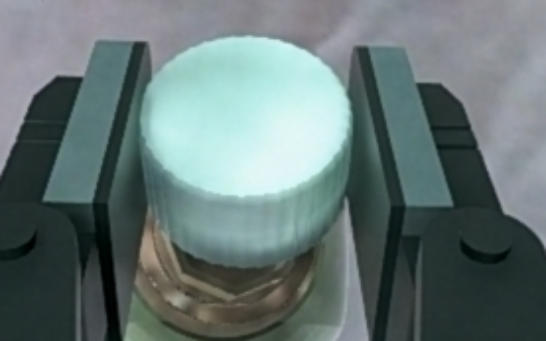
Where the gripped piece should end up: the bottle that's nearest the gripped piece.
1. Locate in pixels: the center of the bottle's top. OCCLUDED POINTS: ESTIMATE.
(236, 220)

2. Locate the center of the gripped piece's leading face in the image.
(247, 182)

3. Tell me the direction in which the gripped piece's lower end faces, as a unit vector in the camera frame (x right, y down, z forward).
[-0.03, 0.62, 0.79]

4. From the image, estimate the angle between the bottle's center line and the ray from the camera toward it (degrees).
11

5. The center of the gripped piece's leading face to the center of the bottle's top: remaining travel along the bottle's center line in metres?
Hard to tell from nearly end-on: about 0.0020 to 0.0160 m. A look from the side would help.

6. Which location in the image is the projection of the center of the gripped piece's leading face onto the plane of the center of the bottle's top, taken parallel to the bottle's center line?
(237, 199)

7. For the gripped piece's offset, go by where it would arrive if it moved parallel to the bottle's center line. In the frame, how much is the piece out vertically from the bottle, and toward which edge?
3.4 mm, toward the top edge

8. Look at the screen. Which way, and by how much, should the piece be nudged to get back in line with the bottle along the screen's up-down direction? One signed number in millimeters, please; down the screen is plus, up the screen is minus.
+3.4 mm

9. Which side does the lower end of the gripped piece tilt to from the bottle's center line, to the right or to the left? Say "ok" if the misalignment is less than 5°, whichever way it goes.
Right

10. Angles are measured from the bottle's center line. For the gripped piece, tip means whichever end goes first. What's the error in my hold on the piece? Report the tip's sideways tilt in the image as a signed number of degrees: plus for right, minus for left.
7°

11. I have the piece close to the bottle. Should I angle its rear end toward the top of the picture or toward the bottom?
Bottom

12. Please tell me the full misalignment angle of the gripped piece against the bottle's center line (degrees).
25
